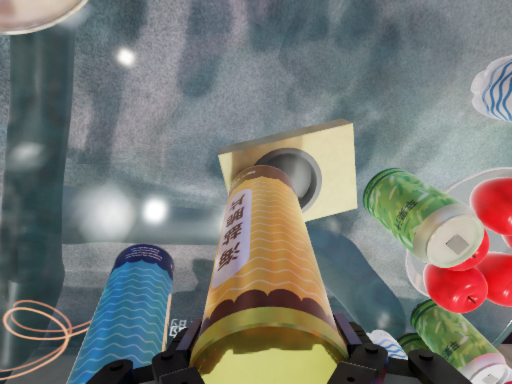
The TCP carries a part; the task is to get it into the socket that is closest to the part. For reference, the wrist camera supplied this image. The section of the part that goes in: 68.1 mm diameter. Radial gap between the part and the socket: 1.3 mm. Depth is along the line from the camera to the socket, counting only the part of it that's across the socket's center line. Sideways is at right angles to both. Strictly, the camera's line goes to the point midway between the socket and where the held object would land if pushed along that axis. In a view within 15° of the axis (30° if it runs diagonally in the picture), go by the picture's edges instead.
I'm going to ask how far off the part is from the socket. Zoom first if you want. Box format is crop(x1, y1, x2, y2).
crop(170, 70, 480, 380)
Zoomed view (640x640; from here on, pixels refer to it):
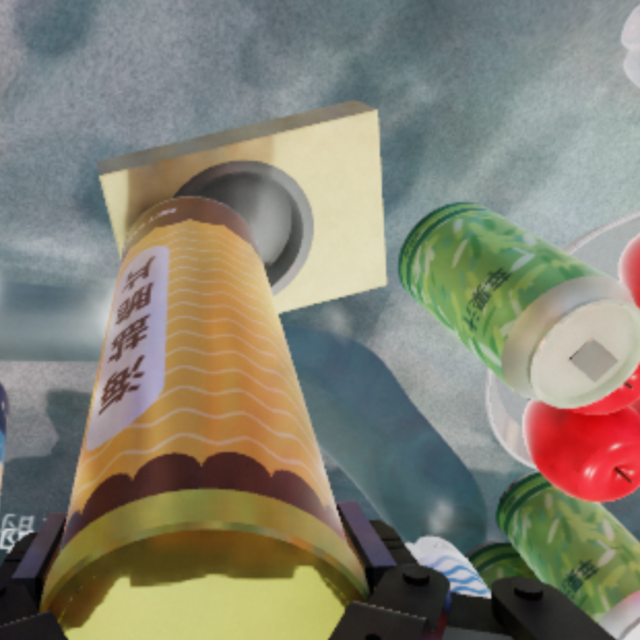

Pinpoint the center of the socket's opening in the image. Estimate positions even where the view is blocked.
(237, 239)

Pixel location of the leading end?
(190, 261)

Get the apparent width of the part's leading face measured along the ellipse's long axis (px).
137 px

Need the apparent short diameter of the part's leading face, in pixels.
126 px

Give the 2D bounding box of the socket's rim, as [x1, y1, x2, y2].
[169, 172, 303, 300]

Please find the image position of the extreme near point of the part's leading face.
(157, 203)

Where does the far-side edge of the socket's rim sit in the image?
(264, 291)

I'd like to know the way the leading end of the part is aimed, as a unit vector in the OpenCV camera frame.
[0.00, -0.39, 0.92]

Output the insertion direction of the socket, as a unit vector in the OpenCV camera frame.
[-0.17, -0.40, 0.90]

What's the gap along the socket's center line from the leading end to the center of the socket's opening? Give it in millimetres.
9.9 mm

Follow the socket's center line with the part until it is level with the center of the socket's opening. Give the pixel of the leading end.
(186, 253)

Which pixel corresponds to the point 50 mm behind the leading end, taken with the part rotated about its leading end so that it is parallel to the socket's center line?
(212, 310)

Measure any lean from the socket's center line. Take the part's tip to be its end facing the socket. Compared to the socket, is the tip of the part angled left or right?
Right.

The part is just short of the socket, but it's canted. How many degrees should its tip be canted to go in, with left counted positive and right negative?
+8°

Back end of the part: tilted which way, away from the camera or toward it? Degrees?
Toward the camera, 6°

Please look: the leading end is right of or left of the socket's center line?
left

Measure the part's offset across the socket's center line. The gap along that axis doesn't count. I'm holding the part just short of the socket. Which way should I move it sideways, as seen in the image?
Right.
